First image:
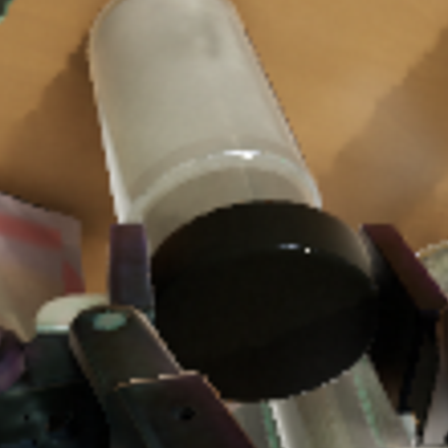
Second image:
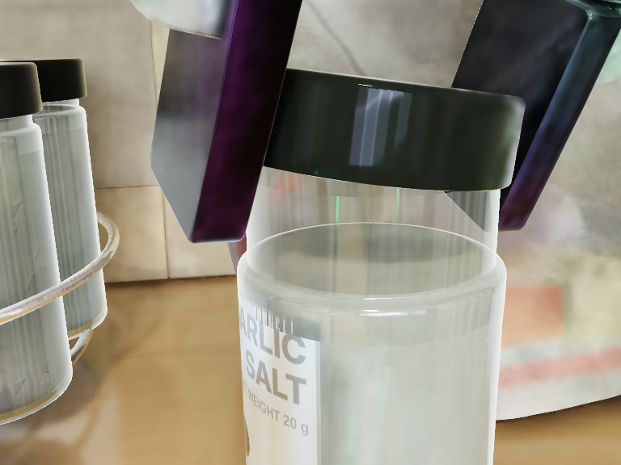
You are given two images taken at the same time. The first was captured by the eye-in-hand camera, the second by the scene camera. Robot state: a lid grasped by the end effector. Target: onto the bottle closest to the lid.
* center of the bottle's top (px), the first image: [225, 235]
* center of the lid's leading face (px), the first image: [257, 286]
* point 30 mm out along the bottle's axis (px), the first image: [258, 349]
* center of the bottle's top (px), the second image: [369, 253]
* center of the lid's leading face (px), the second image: [358, 160]
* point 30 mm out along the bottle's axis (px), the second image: [371, 62]
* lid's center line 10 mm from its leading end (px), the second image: [367, 93]
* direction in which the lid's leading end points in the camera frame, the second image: [-0.12, 0.96, 0.24]
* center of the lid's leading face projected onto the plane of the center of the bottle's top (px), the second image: [358, 258]
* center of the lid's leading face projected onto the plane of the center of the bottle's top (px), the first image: [239, 230]
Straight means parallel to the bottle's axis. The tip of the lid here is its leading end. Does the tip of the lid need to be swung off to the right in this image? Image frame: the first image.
No.
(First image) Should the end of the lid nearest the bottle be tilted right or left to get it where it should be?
left
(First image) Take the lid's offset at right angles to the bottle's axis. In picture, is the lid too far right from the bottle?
Yes
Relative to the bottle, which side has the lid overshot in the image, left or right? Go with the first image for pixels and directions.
Right
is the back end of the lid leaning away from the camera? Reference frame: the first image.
no
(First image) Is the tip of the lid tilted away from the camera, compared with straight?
Yes
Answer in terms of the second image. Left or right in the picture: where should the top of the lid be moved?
Left
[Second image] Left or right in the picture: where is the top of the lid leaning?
Right
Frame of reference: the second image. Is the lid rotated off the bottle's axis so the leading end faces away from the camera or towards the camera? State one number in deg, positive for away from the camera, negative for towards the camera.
-3
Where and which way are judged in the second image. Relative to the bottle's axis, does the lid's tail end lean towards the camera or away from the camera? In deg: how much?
away, 3 degrees
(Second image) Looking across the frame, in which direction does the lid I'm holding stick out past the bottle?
To the left.
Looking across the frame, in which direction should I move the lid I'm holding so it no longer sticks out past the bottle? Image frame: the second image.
To the right.
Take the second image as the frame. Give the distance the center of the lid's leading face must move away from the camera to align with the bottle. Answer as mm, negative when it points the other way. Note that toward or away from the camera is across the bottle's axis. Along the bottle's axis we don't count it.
3
